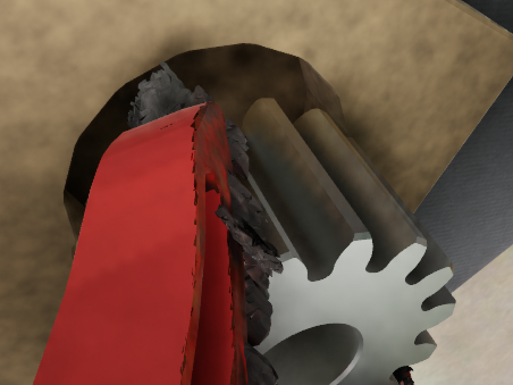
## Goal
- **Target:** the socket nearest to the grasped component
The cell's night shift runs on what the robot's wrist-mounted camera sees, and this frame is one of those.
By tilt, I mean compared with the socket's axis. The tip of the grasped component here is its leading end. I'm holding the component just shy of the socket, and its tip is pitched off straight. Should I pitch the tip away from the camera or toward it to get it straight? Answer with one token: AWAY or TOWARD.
AWAY
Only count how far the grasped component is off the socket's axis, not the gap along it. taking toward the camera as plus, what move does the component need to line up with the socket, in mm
+2.1 mm
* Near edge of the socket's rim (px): [154, 64]
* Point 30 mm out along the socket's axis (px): [303, 328]
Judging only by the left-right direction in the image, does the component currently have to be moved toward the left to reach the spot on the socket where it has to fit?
No
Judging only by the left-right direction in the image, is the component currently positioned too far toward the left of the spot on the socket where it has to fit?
Yes
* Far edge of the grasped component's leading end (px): [270, 297]
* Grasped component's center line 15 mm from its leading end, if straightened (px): [268, 298]
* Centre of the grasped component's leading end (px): [227, 223]
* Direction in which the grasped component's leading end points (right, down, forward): [-0.42, -0.60, 0.68]
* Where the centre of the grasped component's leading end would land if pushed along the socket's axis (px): [211, 193]
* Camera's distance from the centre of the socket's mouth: 10.3 cm
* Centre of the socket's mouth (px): [216, 178]
